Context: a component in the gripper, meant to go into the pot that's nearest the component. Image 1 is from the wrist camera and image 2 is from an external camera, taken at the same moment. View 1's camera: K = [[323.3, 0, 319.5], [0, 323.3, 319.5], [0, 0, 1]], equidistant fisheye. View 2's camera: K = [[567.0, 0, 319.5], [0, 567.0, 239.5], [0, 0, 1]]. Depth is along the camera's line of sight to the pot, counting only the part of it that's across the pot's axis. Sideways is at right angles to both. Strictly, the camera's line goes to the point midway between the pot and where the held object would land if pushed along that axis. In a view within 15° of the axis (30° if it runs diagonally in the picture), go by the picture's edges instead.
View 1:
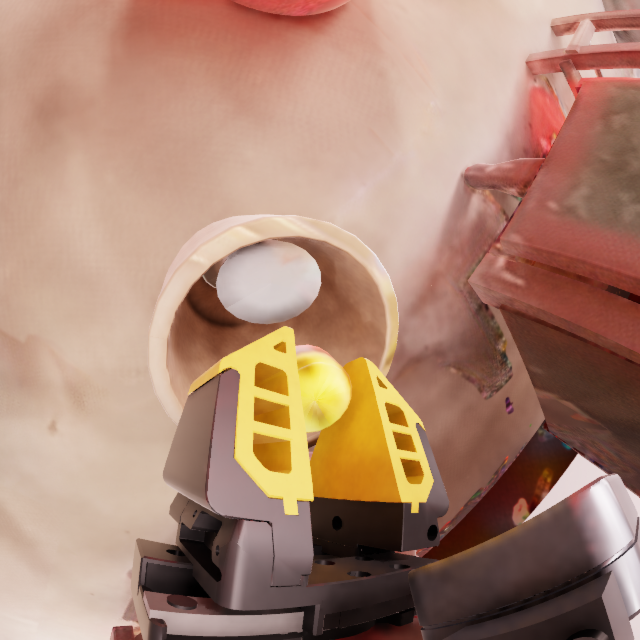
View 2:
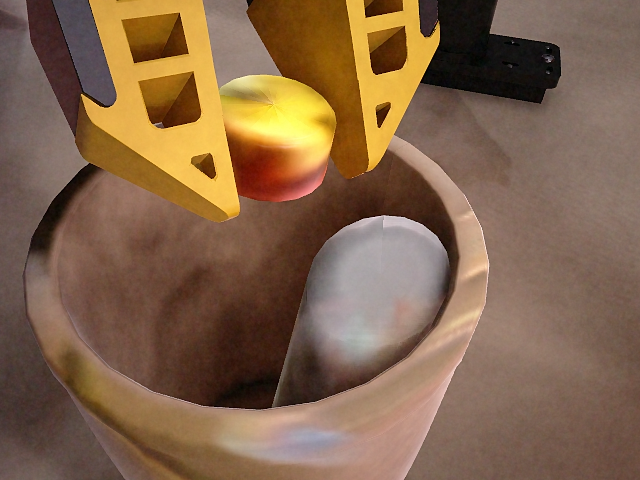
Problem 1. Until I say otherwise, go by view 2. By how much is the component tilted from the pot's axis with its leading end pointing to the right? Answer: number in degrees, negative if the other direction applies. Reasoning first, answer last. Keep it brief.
Leading end at (266, 161)
10 mm back along its center line: (270, 129)
If it were straight, that would be at (265, 129)
The difference has a component of 5.4 px to the right
At about 4.1 px/mm, that's 5.4 / 4.1 = 1.3 mm
Its rear end leans asin(1.3 / 10) = 7° that way, so its leading end points to the left
So: -7
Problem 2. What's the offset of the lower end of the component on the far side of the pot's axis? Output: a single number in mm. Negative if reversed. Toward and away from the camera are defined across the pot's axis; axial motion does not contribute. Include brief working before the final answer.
View 2: leading end at (266, 161), pot at (262, 227)
View 1: leading end at (302, 380), pot at (288, 357)
Let g be the gap along the axis, d the offset away from view 2's camera, and s the offset to the right in view 2
s ≈ 2.1 mm
In view 2 it looks 17.0 mm out along the axis: 0.71 g + 0.71 d - 0.01 s = 17.0
In view 1 it looks -0.9 mm across the axis (right is positive): -1.0 d - 0.09 s = -0.9
Solving: g = 23.3 mm, d = 0.7 mm
So: +0.7
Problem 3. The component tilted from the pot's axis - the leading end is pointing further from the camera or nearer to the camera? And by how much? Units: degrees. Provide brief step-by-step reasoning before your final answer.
If it were straight, the component would be seen about 52° from end-on
It's seen about 52° from end-on
Its rear end leans 52 - 52 = 0°
So: 0°
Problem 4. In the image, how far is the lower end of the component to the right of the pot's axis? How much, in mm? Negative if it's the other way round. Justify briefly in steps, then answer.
Leading end at (266, 161), pot at (262, 227)
Gap along the axis ≈ 23.3 mm
Pushed straight in, it lands at (269, 225)
Its miss has a component of 7.4 px to the right
Scale that way ≈ 3.51 px/mm
Offset = 7.4 / 3.51 = 2.1 mm
So: +2.1
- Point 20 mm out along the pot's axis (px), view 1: (303, 378)
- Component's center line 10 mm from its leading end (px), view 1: (309, 391)
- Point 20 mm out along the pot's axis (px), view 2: (259, 173)
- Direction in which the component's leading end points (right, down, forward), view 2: [-0.16, 0.70, 0.70]
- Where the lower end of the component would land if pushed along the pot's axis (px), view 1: (284, 355)
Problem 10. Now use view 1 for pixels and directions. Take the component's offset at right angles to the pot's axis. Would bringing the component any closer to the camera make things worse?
Yes
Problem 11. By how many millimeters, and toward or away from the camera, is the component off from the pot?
2.0 mm toward the camera.
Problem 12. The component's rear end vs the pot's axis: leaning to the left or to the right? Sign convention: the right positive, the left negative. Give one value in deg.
-1
